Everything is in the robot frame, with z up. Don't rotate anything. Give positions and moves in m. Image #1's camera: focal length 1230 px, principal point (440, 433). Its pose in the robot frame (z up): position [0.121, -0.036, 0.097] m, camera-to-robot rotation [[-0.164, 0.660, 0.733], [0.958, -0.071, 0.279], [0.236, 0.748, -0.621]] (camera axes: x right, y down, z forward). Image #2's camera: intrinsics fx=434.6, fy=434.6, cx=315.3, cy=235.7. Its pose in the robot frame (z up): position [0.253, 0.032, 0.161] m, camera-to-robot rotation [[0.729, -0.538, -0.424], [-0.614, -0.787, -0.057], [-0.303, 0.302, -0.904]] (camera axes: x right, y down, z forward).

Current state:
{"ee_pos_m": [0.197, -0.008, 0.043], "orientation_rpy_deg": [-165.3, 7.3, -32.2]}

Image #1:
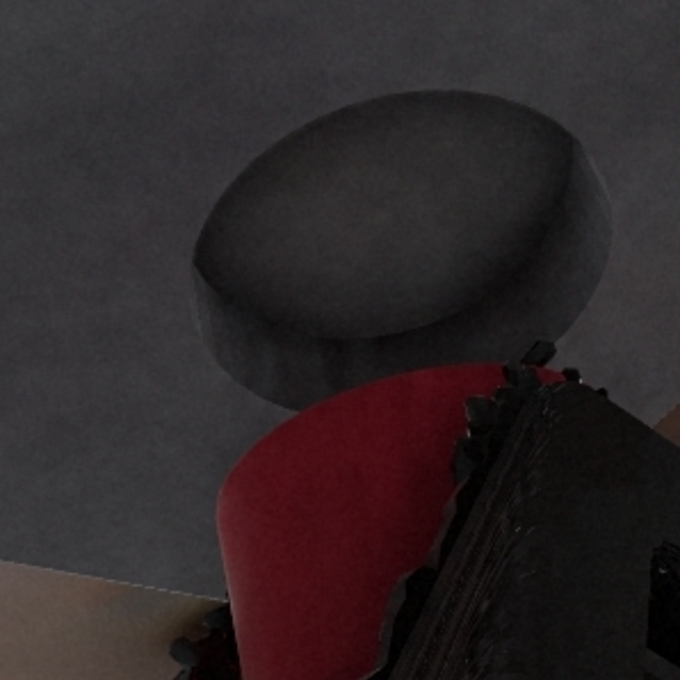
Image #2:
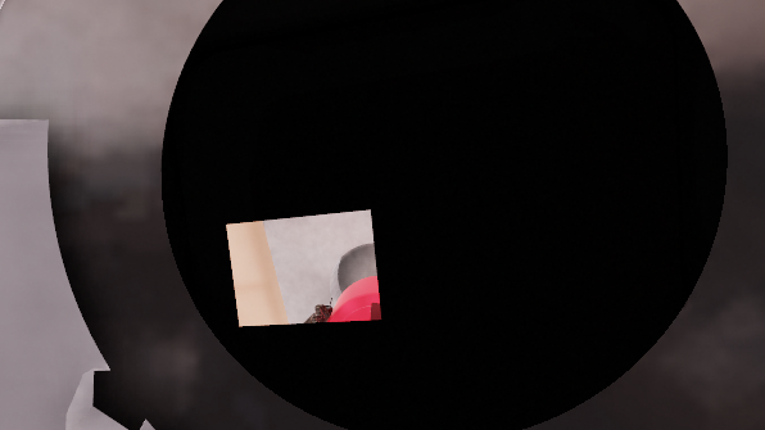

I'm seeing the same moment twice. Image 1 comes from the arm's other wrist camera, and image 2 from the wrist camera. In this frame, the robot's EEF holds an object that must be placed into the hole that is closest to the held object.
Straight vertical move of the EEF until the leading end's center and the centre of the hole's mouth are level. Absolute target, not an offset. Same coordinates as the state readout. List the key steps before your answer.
Now at [0.197, -0.008, 0.043]
Move by [0.000, 0.000, -0.020]
x: 0.197 + 0.000 = 0.197
y: -0.008 + 0.000 = -0.008
z: 0.043 - 0.020 = 0.023
Answer: [0.197, -0.008, 0.023]
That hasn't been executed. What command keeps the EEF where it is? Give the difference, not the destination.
[0.000, 0.000, 0.000]
